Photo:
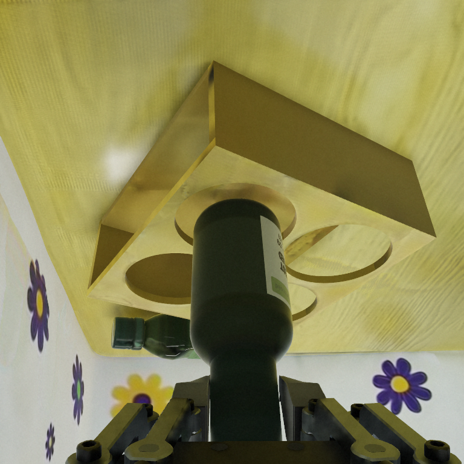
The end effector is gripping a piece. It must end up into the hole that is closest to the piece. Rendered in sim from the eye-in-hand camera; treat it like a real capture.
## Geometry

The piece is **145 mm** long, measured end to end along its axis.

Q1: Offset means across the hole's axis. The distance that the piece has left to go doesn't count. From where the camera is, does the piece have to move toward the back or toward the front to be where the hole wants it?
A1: back
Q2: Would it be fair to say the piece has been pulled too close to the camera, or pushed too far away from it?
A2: pulled
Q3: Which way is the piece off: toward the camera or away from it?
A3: Toward the camera, 7.3 mm.
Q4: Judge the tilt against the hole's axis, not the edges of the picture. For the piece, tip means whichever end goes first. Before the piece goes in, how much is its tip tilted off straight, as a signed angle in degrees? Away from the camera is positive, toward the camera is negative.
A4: +9°
